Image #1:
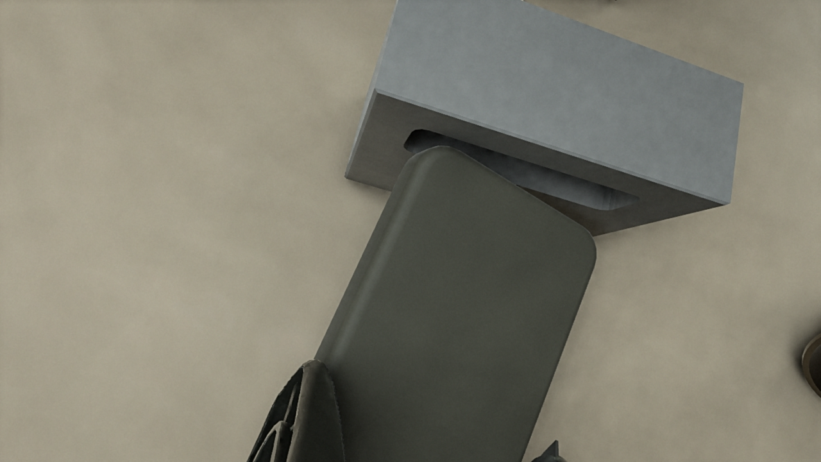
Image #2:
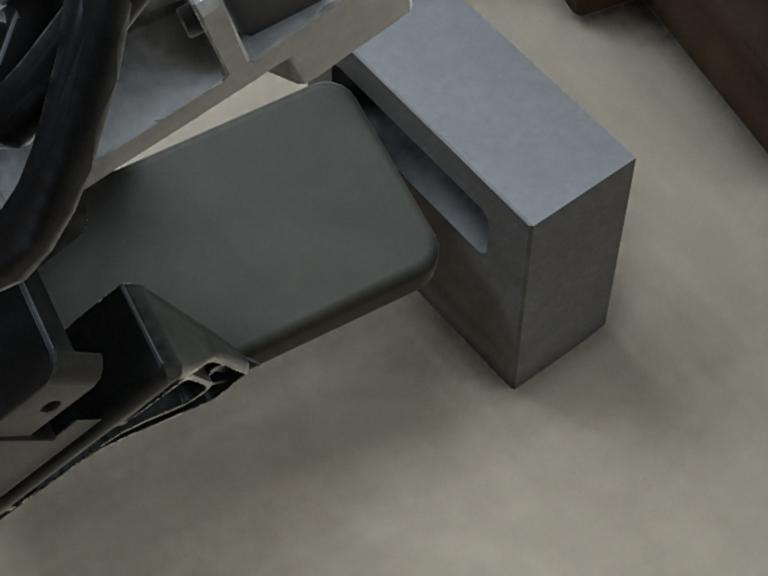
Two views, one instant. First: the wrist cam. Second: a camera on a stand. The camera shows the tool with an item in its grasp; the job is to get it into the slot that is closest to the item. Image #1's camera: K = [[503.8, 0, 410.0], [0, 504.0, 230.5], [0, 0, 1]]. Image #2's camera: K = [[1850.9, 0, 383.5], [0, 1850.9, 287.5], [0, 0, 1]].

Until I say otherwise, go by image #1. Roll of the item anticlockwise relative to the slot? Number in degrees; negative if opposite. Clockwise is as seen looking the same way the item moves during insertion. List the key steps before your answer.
Across its leading end, its midline runs from (434, 142) to (583, 233)
Matched to the slot, that would run from (427, 147) to (594, 232)
So it's rolled about 11° clockwise
Answer: -11

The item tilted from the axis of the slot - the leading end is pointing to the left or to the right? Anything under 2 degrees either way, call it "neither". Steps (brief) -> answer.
Leading end at (513, 190)
50 mm back along its center line: (432, 384)
If it were straight, that would be at (471, 397)
The difference has a component of 40.5 px to the left
At about 4.45 px/mm, that's 40.5 / 4.45 = 9.1 mm
Its rear end leans asin(9.1 / 50) = 10° that way, so its leading end points to the right
Answer: right

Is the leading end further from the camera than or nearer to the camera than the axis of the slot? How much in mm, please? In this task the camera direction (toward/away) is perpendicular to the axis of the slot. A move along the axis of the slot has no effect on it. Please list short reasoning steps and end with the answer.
Image #1: leading end at (513, 190), slot at (520, 173)
Image #2: leading end at (394, 172), slot at (407, 157)
Let g be the gap along the axis, d the offset away from image #1's camera, and s the offset to the right in image #1
s ≈ -0.8 mm
In image #1 it looks 4.4 mm out along the axis: 0.94 g + 0.34 d = 4.4
In image #2 it looks 1.3 mm across the axis (down is positive): 0.78 d + 0.62 s = 1.3
Solving: g = 3.8 mm, d = 2.3 mm
Answer: further, 2.3 mm

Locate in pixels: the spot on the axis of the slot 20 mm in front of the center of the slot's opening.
(504, 252)

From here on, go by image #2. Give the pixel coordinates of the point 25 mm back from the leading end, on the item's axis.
(298, 216)

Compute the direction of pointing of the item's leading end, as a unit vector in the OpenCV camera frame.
[0.88, -0.41, 0.22]

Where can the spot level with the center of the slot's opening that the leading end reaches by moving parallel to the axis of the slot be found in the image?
(407, 164)

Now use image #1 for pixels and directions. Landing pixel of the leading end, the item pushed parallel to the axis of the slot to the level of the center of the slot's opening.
(516, 176)

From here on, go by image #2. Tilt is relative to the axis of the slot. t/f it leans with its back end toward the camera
false

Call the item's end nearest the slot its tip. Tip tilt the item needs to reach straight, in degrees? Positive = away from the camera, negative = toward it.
+8°
